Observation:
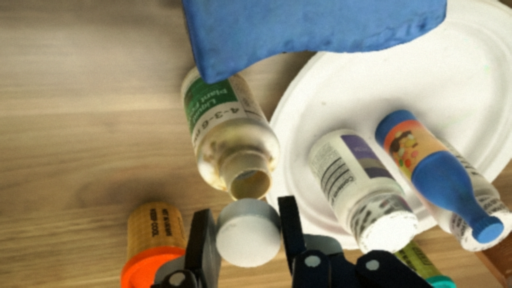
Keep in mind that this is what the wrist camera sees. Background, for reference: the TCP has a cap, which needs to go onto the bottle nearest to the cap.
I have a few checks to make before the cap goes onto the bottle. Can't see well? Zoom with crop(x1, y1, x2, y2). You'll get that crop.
crop(180, 138, 330, 288)
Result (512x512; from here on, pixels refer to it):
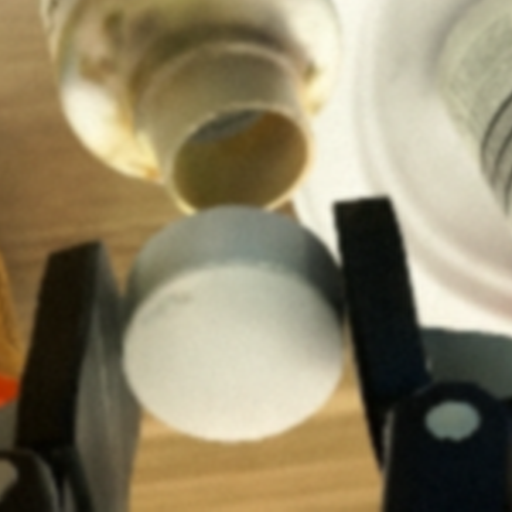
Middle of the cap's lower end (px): (234, 297)
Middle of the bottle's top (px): (240, 164)
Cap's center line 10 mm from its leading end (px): (234, 349)
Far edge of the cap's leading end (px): (261, 382)
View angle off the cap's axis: 37°
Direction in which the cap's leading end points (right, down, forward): [-0.02, -0.45, 0.90]
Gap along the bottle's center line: 0.022 m
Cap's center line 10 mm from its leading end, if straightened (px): (255, 357)
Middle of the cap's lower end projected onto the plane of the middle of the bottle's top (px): (194, 181)
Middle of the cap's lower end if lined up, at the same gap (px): (284, 278)
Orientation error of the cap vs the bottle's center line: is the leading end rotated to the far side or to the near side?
Far side
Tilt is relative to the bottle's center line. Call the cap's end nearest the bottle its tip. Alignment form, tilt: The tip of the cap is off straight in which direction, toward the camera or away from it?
The tip is off straight by 13° away from the camera.
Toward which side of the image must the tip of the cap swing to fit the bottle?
Left
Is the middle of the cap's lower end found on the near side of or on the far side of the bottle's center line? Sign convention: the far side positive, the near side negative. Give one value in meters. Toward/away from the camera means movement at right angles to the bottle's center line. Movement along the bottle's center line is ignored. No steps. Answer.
0.000
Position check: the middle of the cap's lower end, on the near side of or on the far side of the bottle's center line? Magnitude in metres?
0.000 m
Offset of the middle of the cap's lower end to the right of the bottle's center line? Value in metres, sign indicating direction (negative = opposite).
-0.007
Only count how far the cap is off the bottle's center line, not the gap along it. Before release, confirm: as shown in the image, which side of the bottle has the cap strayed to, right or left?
Left
